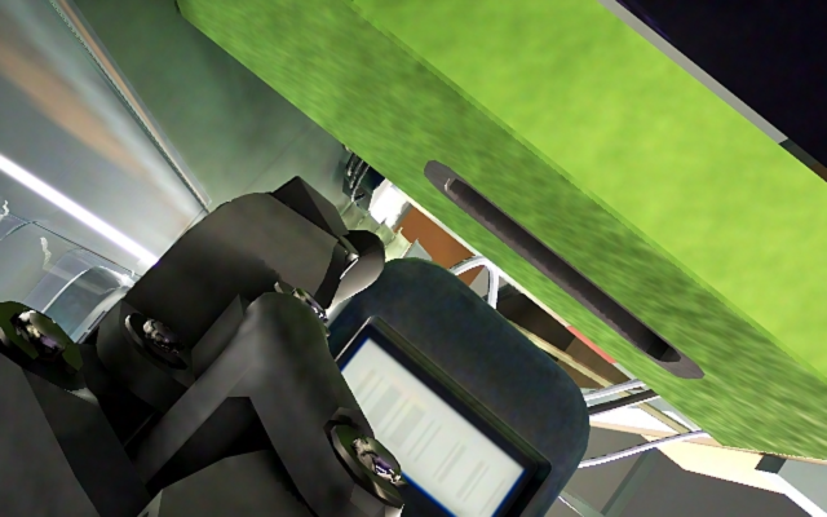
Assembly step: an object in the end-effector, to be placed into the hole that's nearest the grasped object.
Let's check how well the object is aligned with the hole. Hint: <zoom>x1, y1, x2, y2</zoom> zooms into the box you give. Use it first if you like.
<zoom>260, 10, 750, 500</zoom>
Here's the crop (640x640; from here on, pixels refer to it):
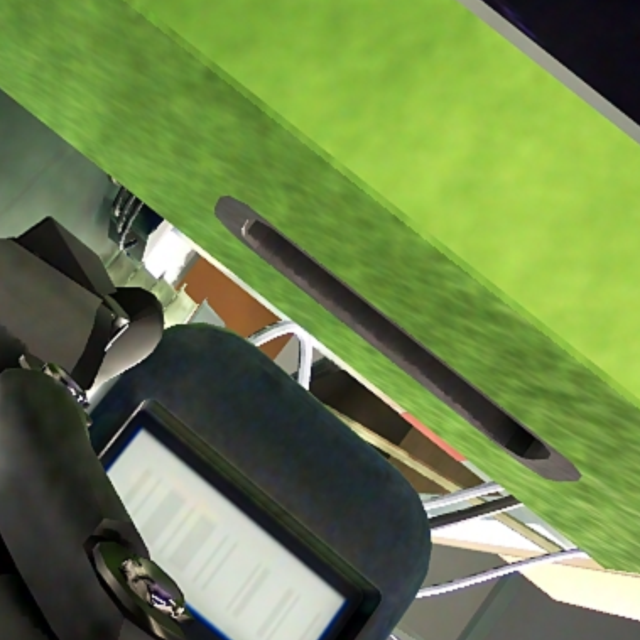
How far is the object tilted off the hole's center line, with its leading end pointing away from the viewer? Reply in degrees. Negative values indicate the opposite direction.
5
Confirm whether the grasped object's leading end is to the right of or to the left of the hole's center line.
left
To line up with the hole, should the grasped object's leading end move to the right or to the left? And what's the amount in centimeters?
0.2 cm right
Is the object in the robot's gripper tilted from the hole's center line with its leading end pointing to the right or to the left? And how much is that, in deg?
0°
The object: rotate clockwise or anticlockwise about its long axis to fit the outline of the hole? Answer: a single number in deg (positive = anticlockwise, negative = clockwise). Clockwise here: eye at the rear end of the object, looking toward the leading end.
8
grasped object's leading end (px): (321, 407)
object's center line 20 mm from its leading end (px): (237, 518)
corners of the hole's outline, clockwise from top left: (252, 212), (561, 457), (520, 461), (237, 236)
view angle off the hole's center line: 75°
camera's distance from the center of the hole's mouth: 17.3 cm
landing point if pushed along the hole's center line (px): (380, 329)
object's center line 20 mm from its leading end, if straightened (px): (236, 518)
